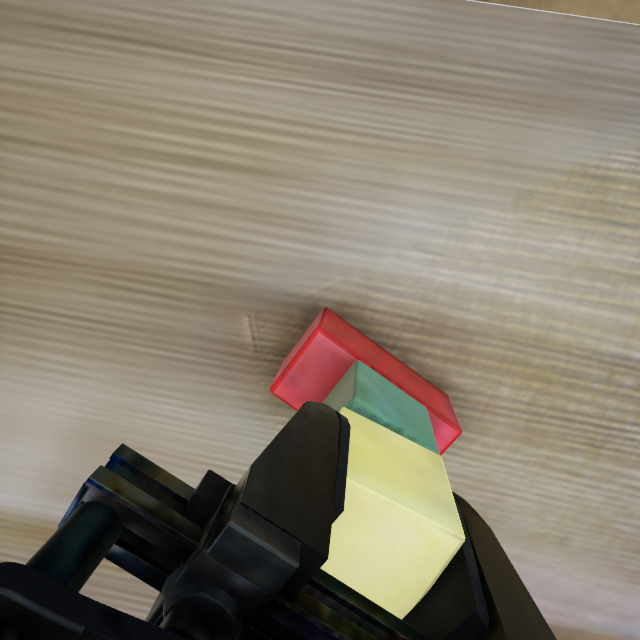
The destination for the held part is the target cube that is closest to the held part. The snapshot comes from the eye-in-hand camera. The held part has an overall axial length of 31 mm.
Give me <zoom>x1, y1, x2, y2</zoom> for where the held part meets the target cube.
<zoom>240, 350, 520, 630</zoom>
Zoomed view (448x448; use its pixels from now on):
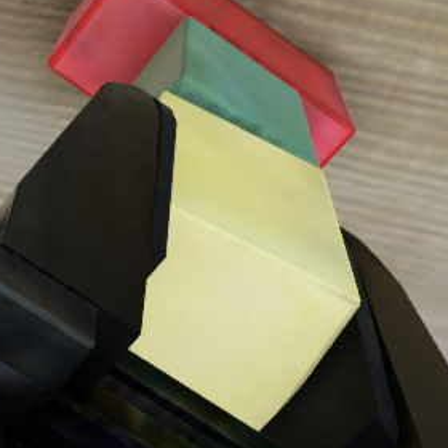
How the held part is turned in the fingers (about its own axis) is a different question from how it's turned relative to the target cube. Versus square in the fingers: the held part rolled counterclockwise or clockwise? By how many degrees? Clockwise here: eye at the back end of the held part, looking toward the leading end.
7° counterclockwise
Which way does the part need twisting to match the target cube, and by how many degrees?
Clockwise, 9°
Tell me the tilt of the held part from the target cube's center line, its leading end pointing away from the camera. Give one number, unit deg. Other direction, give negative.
0
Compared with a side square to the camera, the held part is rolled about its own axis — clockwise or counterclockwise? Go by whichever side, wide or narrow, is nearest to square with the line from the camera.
Clockwise
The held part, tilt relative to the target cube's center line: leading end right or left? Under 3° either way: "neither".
neither
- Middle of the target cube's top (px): [201, 184]
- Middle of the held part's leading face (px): [201, 197]
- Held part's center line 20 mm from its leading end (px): [201, 279]
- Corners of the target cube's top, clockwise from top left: [184, 73], [324, 172], [217, 286], [84, 196]
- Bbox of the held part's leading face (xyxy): [85, 87, 324, 300]
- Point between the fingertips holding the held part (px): [204, 223]
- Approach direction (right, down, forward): [0.10, -0.26, 0.96]
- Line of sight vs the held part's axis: 33°
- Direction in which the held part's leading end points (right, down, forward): [0.09, -0.25, 0.96]
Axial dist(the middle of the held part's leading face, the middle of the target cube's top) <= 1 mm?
No
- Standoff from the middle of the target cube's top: 5.2 mm
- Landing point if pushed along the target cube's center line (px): [201, 180]
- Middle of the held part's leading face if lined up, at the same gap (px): [201, 201]
